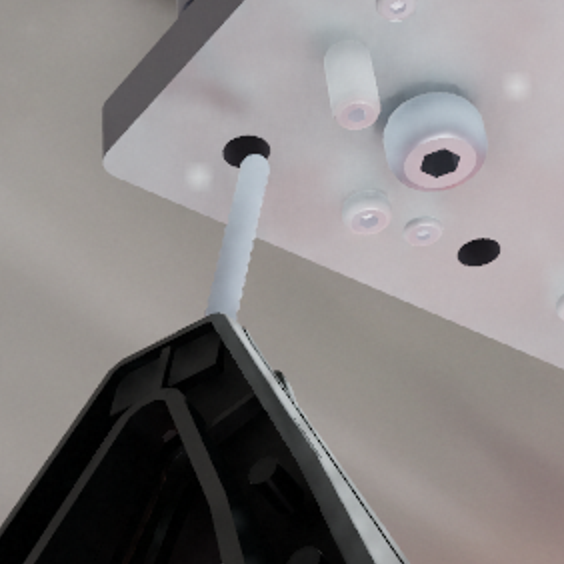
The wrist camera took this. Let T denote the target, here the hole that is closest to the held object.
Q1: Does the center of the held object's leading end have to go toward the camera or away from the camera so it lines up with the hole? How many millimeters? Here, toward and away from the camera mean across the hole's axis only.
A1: 6.5 mm away
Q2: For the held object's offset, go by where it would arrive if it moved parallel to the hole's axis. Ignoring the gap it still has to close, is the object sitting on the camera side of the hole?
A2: Yes
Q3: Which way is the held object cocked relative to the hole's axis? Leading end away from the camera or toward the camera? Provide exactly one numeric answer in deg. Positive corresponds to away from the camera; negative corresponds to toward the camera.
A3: +9
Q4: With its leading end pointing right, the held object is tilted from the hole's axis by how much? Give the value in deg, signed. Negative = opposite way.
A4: +13
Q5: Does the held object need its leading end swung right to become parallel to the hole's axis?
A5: No
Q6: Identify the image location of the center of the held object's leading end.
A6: (256, 164)
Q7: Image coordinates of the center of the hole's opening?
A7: (246, 152)
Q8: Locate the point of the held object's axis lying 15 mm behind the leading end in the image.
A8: (236, 249)
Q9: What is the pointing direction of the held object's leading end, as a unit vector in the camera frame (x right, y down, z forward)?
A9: [0.12, -0.67, 0.74]
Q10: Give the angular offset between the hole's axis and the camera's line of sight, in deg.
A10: 46
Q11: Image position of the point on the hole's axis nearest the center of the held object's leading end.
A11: (252, 201)
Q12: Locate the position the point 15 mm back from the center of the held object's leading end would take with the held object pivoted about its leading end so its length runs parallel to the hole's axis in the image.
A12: (267, 262)
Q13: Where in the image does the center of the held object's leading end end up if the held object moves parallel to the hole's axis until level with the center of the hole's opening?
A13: (250, 114)
